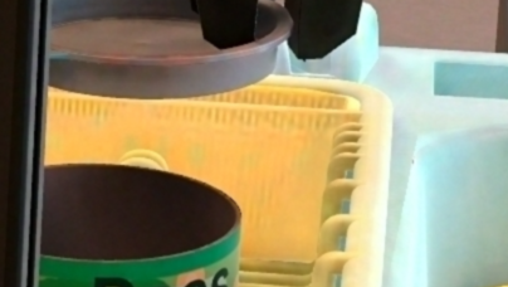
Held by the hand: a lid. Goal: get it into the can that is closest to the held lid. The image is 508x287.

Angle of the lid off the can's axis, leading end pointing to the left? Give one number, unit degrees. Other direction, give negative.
-1
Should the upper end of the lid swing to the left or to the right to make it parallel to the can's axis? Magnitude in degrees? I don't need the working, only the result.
1° right
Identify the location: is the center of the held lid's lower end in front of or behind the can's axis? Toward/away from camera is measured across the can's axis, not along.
Behind
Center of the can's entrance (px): [98, 211]
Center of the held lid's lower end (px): [144, 60]
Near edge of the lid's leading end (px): [144, 100]
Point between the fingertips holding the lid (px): [269, 52]
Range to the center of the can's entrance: 65.3 cm
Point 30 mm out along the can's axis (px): [102, 82]
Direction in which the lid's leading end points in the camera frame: [-0.04, 0.95, 0.31]
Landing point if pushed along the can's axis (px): [139, 196]
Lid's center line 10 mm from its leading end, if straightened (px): [146, 17]
